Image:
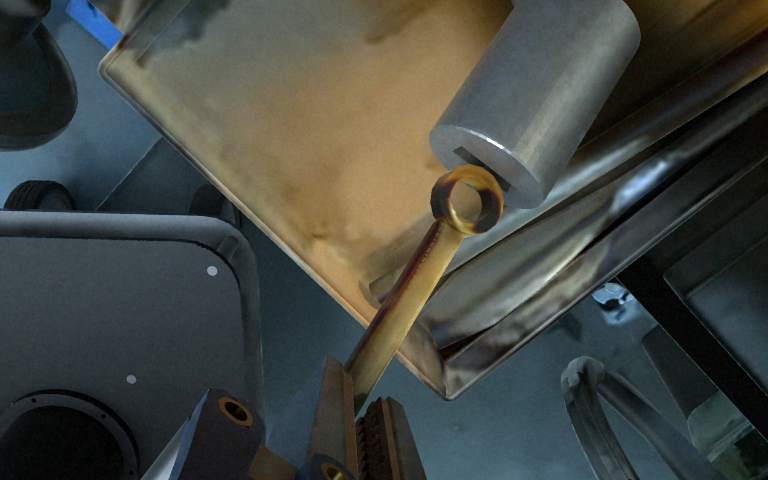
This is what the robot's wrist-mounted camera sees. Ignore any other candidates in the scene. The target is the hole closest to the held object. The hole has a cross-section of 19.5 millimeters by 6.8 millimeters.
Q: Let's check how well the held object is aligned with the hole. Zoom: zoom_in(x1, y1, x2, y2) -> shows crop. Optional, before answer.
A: zoom_in(310, 60, 620, 370)
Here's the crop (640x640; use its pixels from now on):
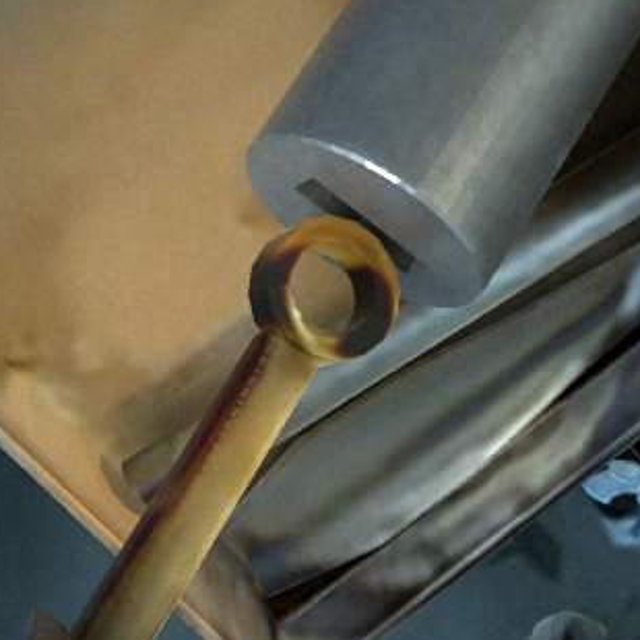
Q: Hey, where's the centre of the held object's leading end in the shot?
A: (357, 236)
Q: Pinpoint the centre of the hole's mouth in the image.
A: (360, 227)
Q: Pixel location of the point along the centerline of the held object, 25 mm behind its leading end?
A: (265, 388)
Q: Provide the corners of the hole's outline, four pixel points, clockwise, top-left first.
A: (293, 187), (312, 177), (428, 267), (405, 274)
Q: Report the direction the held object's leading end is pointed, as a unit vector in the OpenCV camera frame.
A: [0.51, -0.80, 0.31]
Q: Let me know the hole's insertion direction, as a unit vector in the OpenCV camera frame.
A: [0.54, -0.81, 0.23]
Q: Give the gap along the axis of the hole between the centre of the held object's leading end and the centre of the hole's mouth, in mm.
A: 1
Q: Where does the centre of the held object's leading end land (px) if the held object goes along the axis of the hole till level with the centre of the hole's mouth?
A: (362, 229)
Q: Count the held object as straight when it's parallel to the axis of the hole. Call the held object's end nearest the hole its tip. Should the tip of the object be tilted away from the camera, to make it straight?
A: No
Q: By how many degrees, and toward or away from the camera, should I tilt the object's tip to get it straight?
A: 5 degrees, toward the camera.
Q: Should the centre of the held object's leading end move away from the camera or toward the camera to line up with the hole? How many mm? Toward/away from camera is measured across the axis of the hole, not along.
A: 0 mm
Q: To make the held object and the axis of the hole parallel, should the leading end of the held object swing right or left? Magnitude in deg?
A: 1° right
